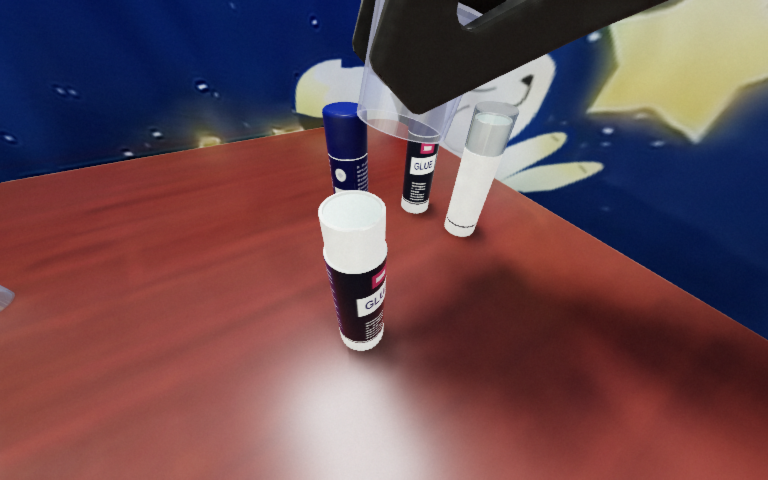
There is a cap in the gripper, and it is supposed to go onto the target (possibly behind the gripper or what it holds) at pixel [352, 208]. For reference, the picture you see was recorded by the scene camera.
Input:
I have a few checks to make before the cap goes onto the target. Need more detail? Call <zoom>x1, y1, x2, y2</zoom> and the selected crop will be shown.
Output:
<zoom>220, 50, 500, 330</zoom>
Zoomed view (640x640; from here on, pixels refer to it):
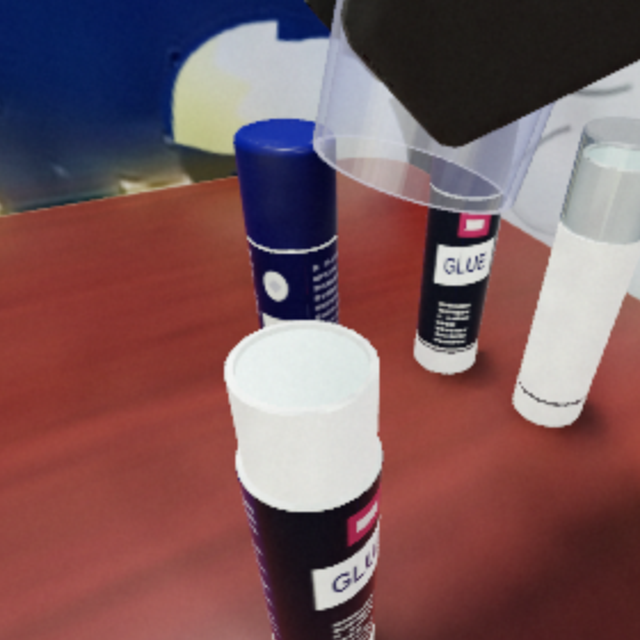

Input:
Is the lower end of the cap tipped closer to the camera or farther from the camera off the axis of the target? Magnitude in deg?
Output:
5 degrees closer

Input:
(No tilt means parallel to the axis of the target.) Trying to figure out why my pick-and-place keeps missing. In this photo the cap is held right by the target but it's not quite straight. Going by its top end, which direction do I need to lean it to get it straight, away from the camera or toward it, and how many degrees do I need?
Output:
Toward the camera, 5°

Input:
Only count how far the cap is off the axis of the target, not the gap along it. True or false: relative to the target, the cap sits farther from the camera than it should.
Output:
True

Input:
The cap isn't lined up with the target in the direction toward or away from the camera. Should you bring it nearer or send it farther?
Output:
Nearer

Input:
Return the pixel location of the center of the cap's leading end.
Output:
[414, 171]

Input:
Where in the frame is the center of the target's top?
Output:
[302, 361]

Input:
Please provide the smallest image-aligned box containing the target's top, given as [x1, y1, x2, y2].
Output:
[224, 319, 379, 413]

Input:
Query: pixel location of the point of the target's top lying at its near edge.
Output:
[297, 414]

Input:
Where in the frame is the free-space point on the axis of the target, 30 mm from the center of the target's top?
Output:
[285, 138]

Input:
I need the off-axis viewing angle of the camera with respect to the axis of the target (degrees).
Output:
53

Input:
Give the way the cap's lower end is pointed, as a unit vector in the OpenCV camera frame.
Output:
[-0.25, 0.75, 0.62]

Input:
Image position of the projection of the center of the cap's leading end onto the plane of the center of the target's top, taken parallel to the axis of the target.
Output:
[402, 344]
